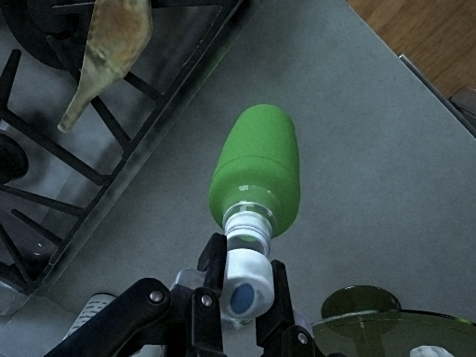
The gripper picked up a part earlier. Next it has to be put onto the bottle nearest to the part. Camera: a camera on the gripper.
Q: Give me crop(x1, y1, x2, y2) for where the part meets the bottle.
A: crop(150, 210, 280, 340)
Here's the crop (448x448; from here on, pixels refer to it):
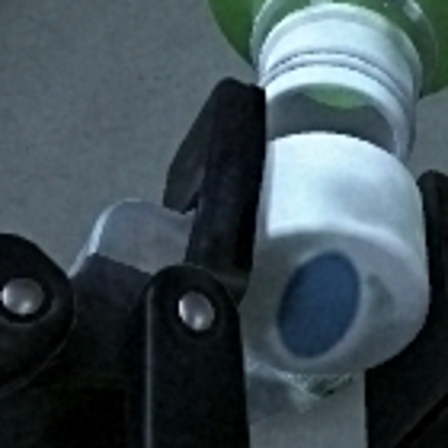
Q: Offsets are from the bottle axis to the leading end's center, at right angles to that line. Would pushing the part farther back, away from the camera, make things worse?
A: No
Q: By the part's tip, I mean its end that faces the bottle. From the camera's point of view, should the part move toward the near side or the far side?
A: Toward the far side.
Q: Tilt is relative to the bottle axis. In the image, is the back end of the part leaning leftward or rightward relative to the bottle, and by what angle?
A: Rightward, 5.8°
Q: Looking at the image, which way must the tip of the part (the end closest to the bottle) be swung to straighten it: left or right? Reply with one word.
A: right
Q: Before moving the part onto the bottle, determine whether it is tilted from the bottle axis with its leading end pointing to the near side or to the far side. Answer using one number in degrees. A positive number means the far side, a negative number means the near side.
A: 0.6
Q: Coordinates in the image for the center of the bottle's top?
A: (328, 145)
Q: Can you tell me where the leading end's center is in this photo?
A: (319, 211)
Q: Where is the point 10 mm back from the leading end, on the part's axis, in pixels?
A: (318, 265)
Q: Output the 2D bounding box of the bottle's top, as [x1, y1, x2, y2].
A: [250, 82, 409, 206]
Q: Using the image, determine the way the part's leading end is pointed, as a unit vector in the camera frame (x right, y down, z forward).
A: [0.02, -0.47, 0.88]
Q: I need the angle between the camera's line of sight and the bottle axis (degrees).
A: 42.1
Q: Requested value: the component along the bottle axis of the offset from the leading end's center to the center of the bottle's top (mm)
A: 17
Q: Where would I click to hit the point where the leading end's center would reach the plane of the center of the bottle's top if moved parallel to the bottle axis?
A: (330, 134)
